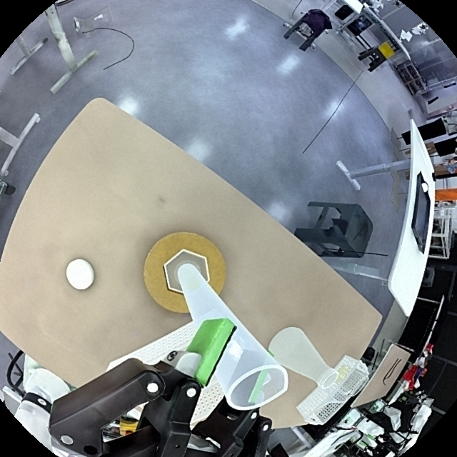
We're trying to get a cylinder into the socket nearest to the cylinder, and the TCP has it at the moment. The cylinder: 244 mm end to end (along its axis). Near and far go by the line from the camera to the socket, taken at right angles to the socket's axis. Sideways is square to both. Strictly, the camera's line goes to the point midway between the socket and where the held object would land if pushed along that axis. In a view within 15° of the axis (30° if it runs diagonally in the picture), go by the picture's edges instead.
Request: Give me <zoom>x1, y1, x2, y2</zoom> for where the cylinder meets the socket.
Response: <zoom>60, 170, 260, 370</zoom>
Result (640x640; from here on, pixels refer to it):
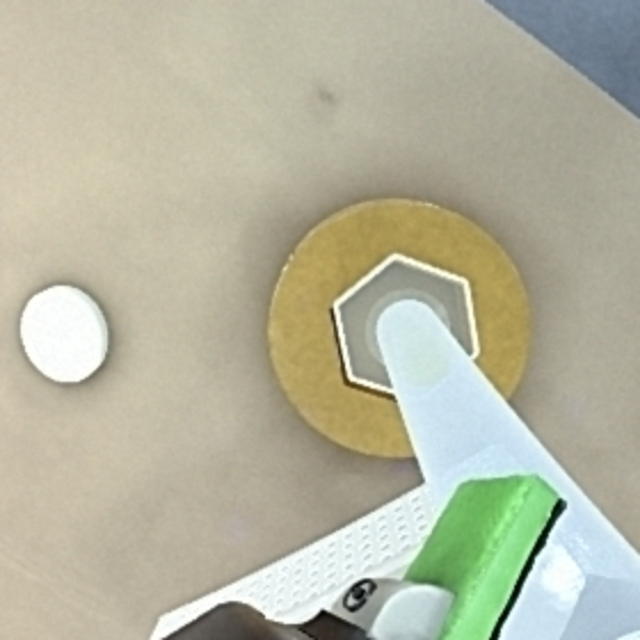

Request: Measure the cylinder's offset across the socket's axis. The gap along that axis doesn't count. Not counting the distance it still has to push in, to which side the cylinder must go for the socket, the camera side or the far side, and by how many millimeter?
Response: To the far side, 4.0 mm.

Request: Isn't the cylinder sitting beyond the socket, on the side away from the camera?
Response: No

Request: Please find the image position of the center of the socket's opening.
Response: (402,336)

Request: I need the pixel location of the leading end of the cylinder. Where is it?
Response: (407,328)

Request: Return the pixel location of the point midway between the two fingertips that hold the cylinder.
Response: (579,537)

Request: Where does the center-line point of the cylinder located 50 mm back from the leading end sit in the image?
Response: (422,358)

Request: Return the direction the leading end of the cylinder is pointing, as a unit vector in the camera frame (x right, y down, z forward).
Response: [-0.33, -0.03, 0.94]

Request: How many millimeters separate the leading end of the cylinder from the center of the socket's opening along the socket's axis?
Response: Hard to tell from this far: roughly 0 to 11 mm. A closer look would settle it.

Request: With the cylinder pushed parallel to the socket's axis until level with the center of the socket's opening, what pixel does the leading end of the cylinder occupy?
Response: (405,326)

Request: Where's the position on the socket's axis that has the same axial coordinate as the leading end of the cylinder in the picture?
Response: (403,338)

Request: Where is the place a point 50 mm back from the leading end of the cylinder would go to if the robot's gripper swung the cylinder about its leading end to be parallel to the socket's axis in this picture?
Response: (421,357)
